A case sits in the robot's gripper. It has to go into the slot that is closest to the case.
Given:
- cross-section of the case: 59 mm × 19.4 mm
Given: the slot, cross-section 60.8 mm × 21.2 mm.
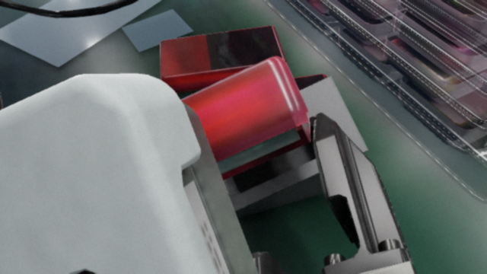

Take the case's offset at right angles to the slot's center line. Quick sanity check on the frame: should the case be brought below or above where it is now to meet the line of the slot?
Below
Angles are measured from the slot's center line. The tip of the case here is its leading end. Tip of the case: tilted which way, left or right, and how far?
2.2° to the right
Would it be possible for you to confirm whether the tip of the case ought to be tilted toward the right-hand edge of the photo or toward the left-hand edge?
It ought to be tilted toward the left-hand edge.
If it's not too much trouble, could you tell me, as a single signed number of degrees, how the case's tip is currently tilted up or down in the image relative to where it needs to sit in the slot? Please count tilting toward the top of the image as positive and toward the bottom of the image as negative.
+2.1°
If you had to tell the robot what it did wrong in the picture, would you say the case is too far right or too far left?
I'd say it's too far left.
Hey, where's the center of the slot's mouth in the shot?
(272, 156)
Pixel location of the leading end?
(253, 147)
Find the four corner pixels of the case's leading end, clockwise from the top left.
(200, 152), (295, 109), (310, 142), (213, 184)
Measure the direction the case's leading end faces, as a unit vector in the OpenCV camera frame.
[0.17, 0.06, 0.98]
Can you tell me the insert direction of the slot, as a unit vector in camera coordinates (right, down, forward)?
[0.13, 0.10, 0.99]
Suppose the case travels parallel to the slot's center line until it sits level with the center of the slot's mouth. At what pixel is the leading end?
(254, 147)
